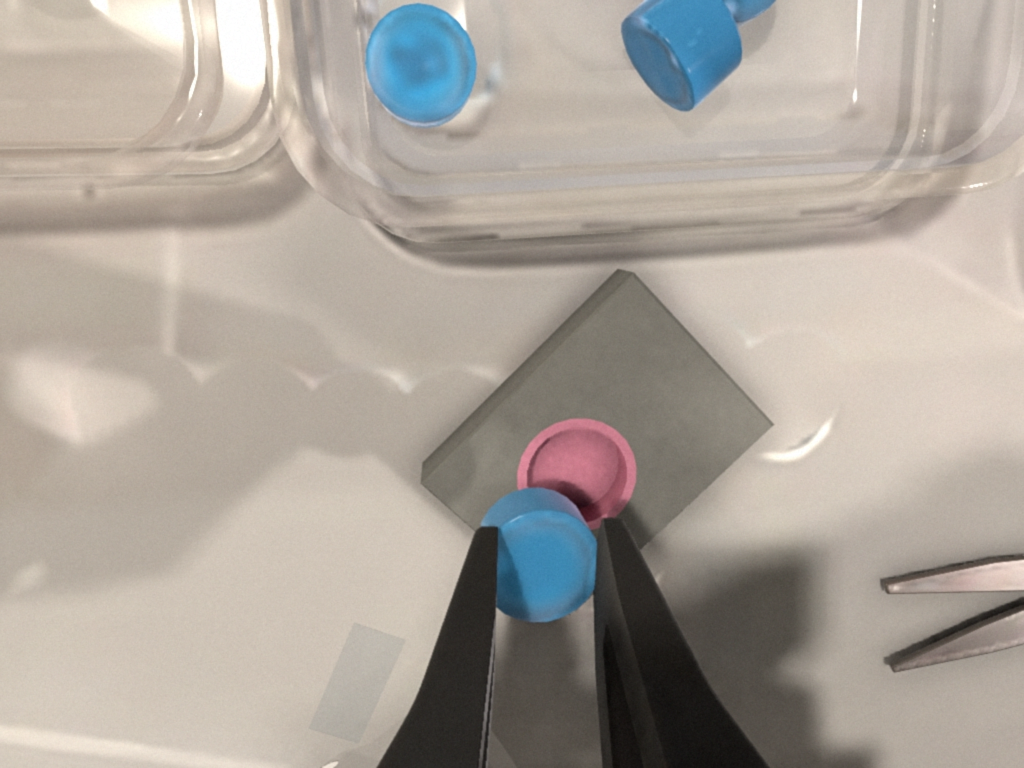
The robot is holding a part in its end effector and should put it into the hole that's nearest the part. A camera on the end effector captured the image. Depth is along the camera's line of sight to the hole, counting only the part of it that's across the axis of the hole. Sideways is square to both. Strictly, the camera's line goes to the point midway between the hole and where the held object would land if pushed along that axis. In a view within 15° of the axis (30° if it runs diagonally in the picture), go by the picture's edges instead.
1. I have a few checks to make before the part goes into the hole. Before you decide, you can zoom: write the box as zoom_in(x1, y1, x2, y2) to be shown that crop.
zoom_in(380, 360, 690, 670)
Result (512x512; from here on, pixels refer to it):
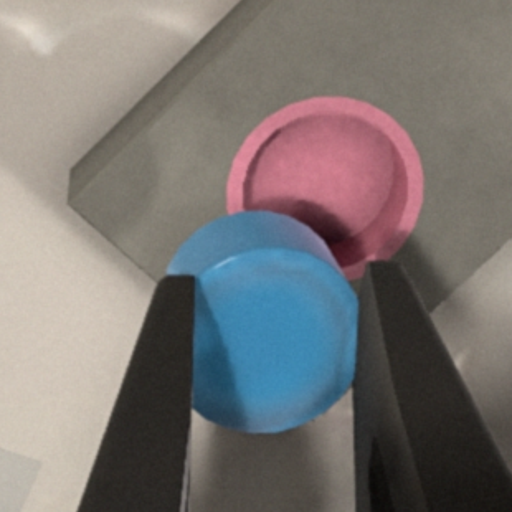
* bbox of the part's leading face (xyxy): [161, 208, 338, 375]
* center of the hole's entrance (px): (325, 192)
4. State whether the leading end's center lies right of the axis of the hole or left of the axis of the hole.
left
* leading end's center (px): (250, 293)
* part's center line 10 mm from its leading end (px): (264, 336)
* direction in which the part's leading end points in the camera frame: [-0.11, -0.21, 0.97]
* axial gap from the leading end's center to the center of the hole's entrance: 15.1 mm
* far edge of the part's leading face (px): (282, 368)
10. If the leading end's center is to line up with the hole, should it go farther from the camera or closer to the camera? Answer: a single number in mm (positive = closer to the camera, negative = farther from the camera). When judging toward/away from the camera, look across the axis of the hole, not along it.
+0.9
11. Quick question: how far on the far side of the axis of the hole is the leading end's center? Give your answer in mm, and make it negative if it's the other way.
+0.9
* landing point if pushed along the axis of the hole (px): (234, 237)
